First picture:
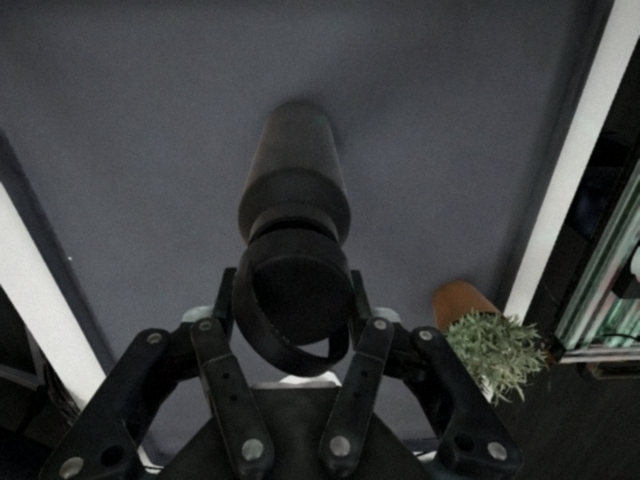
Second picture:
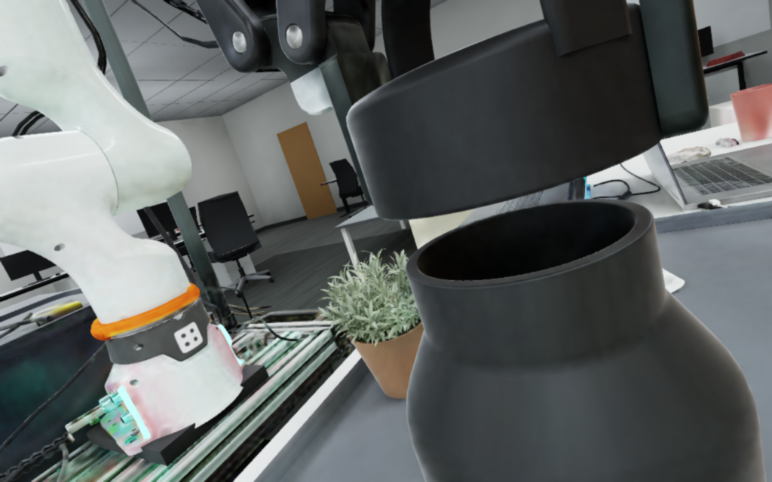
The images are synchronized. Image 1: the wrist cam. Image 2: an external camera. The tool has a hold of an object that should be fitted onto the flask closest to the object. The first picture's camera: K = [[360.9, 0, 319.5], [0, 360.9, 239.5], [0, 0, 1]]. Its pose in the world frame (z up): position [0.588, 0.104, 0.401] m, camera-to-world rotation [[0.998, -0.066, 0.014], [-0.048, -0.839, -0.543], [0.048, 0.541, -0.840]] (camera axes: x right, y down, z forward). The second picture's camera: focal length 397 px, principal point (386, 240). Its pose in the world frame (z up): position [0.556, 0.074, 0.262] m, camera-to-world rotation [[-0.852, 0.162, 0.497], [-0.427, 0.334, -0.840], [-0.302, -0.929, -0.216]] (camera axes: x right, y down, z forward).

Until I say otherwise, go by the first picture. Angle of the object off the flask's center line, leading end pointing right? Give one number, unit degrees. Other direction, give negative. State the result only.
-1
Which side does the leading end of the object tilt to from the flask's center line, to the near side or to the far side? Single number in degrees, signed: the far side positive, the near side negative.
0
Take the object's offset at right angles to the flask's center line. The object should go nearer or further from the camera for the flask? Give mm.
Nearer, 3.5 mm.
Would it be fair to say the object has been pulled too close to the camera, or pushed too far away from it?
pushed
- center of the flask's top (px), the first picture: (293, 256)
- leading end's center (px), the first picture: (294, 275)
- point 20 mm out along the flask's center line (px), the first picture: (293, 278)
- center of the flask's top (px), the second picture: (515, 235)
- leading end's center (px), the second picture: (504, 175)
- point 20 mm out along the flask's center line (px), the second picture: (493, 148)
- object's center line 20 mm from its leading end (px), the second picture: (480, 85)
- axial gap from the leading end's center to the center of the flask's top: 13.3 mm
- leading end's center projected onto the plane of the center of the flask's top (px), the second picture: (517, 230)
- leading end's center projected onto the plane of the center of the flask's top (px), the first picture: (294, 261)
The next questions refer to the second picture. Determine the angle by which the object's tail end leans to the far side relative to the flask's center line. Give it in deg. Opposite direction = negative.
0
